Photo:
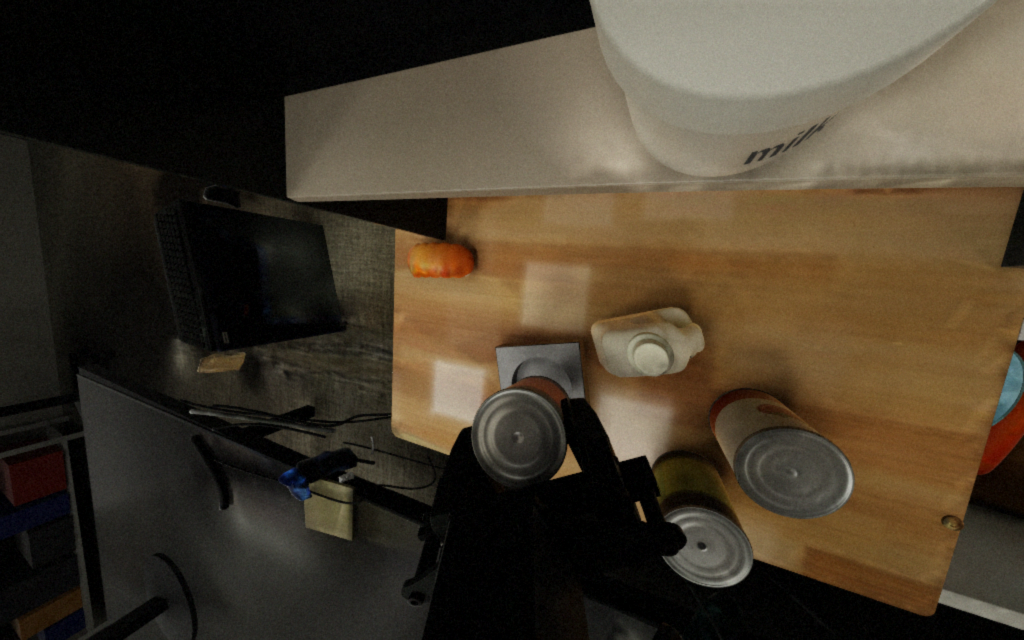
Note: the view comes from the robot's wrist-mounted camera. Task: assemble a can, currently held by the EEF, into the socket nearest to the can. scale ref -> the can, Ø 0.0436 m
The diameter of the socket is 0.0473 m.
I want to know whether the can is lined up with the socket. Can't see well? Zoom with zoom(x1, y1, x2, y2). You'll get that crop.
zoom(480, 350, 650, 520)
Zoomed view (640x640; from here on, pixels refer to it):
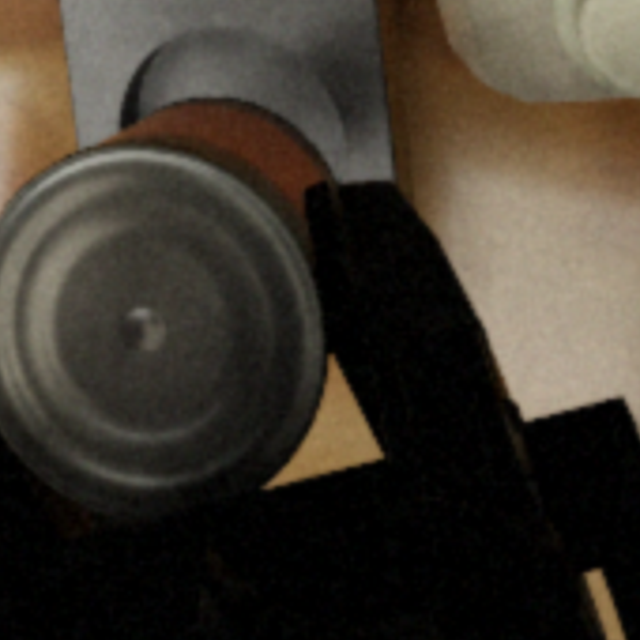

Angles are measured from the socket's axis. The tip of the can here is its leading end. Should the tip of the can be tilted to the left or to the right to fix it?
The tip should be tilted to the right.

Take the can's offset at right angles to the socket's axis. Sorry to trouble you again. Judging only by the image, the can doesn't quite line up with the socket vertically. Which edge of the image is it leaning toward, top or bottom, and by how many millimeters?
Bottom, 1.8 mm

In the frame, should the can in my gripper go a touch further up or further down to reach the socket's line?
up

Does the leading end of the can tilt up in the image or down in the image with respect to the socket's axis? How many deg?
Down, 11°

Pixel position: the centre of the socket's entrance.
(227, 143)

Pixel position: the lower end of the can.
(216, 226)

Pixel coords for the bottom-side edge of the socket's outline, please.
(226, 256)

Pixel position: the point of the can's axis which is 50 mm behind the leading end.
(158, 306)

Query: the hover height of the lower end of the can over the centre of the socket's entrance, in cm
3.63 cm

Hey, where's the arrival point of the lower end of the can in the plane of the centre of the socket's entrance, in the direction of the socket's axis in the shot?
(271, 157)
